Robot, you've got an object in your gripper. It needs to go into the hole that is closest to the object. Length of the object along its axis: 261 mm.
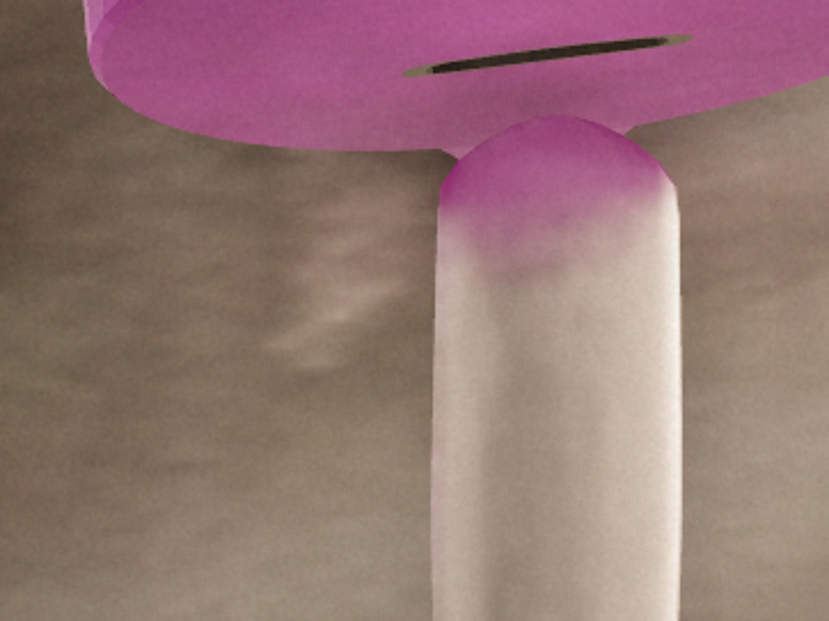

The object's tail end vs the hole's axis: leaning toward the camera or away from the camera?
Toward
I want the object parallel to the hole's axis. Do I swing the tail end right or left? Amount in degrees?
Right, 6°
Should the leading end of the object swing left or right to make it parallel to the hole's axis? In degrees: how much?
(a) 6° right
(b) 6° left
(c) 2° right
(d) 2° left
b
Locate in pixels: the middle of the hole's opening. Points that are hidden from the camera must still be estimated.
(547, 54)
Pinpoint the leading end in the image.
(556, 118)
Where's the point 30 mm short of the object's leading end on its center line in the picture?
(561, 551)
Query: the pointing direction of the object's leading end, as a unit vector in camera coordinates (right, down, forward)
[0.00, -0.96, 0.27]
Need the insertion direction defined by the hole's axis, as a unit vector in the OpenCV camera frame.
[-0.12, -0.99, 0.09]
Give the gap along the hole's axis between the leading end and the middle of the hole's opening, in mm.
4.7 mm
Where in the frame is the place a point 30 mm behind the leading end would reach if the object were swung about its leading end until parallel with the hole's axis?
(609, 544)
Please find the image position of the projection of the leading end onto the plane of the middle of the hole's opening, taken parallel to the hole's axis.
(548, 53)
